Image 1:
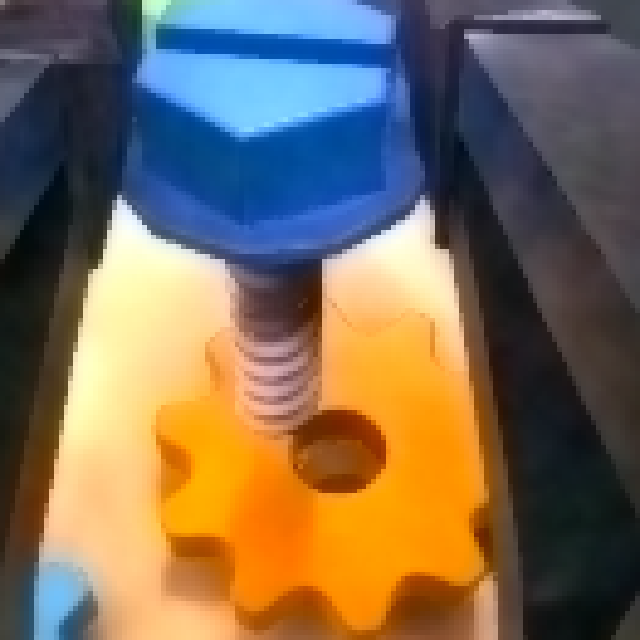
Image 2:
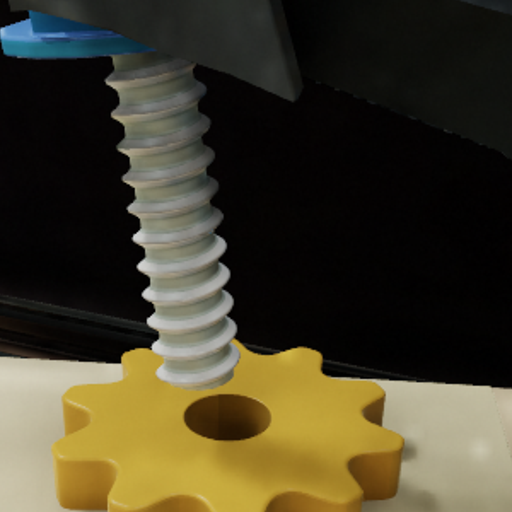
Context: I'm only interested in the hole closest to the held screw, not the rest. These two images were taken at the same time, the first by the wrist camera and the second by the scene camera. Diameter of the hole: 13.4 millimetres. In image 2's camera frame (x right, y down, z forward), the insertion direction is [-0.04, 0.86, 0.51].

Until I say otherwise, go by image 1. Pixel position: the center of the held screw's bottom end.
[278, 405]
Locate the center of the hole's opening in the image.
[338, 451]
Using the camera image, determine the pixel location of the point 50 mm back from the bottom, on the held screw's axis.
[270, 116]
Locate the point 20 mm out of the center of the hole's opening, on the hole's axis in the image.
[342, 383]
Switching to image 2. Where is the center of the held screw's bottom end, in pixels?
[195, 377]
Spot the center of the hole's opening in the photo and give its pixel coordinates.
[227, 416]
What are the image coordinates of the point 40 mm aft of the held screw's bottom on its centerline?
[151, 87]
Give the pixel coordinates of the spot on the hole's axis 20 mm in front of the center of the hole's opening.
[229, 298]
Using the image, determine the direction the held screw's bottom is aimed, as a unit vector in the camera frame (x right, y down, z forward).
[0.10, 0.88, 0.47]
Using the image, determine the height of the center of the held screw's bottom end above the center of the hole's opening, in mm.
11.0 mm
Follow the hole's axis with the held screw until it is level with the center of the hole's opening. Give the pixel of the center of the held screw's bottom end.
[195, 441]
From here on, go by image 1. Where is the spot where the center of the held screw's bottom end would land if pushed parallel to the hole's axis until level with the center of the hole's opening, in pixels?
[279, 440]
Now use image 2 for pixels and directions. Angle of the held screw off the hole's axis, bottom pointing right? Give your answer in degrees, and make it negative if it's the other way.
7.5
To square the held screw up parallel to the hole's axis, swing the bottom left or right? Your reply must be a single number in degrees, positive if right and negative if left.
-7.5
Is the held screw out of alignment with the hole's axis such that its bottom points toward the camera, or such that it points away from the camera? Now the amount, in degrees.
Toward, 3.1°
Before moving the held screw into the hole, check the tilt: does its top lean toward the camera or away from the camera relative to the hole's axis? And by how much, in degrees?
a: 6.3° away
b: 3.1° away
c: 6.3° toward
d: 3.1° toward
b
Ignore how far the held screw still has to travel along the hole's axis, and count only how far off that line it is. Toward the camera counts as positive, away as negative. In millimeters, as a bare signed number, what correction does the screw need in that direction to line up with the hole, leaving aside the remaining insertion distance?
-7.0
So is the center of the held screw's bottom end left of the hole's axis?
Yes
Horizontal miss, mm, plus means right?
-4.8 mm
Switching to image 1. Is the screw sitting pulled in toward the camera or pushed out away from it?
Pushed out away from the camera, 1.7 mm.
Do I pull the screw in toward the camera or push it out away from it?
Pull it in toward the camera, 1.7 mm.
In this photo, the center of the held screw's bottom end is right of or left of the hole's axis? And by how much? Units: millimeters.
Left, 8.3 mm
